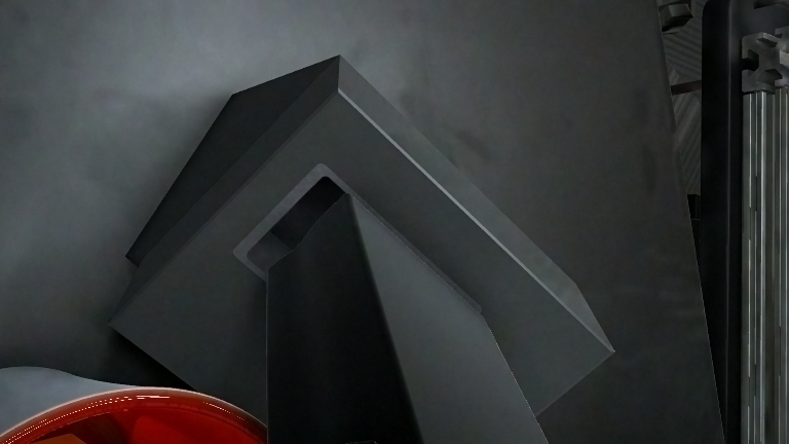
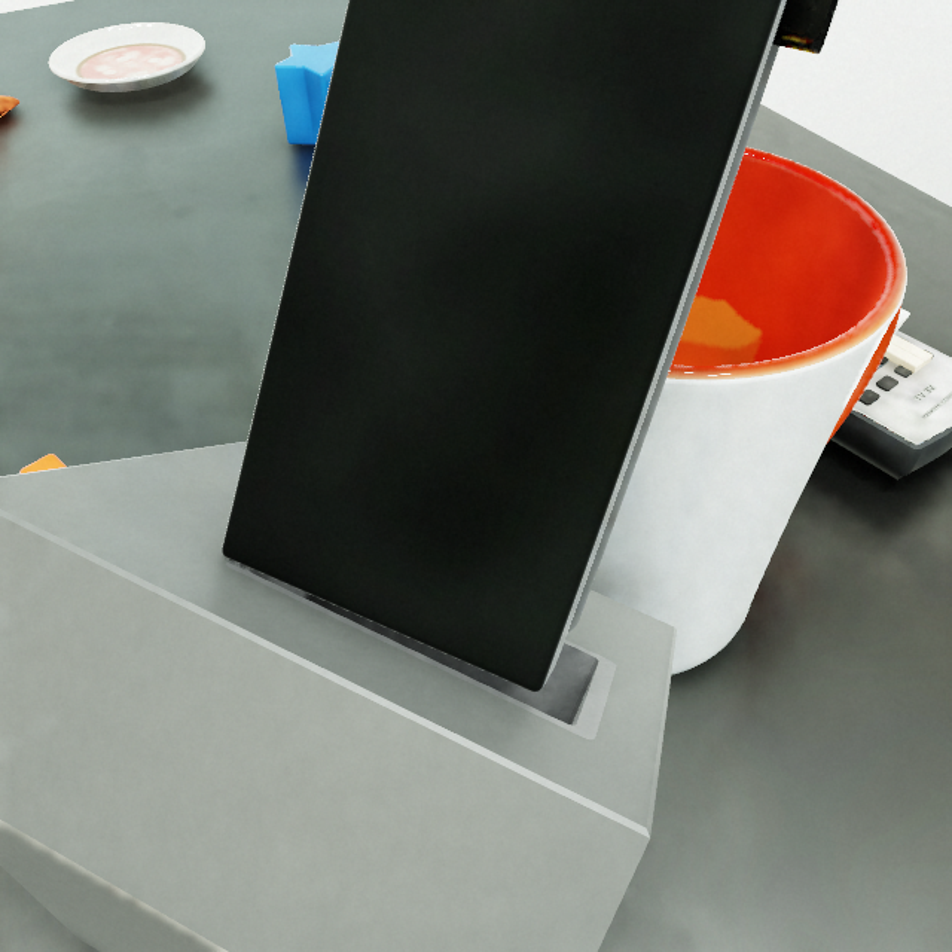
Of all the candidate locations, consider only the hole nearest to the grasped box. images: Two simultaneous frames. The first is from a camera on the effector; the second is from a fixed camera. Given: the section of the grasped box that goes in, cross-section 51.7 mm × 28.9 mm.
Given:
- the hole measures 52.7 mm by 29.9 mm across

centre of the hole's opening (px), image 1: (360, 281)
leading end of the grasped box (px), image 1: (378, 294)
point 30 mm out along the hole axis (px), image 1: (361, 341)
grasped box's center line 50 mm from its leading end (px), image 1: (408, 403)
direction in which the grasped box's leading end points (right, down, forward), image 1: [-0.14, -0.35, 0.93]
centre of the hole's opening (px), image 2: (434, 617)
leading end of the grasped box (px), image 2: (406, 595)
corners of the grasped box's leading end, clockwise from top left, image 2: (215, 559), (307, 517), (578, 627), (538, 698)
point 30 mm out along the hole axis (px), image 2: (502, 441)
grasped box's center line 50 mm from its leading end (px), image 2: (500, 283)
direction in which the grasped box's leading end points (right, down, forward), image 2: [-0.29, 0.92, 0.26]
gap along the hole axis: 2 mm
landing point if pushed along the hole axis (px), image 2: (402, 606)
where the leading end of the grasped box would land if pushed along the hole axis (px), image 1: (378, 290)
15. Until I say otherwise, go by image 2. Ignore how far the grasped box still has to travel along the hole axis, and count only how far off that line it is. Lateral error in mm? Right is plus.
-5 mm
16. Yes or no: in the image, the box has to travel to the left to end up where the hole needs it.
No
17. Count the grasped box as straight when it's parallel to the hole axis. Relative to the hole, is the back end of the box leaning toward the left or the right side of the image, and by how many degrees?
Toward the left side, 4 degrees
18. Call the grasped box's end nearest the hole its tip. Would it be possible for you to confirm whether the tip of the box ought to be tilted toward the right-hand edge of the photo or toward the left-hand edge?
It ought to be tilted toward the left-hand edge.
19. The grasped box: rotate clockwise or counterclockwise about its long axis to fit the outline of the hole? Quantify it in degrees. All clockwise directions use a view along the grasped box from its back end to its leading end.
counterclockwise, 1°
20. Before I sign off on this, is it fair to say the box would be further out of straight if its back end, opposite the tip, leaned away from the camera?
No
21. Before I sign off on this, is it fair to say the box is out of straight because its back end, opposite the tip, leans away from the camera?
No
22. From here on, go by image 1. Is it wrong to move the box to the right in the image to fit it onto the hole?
Yes
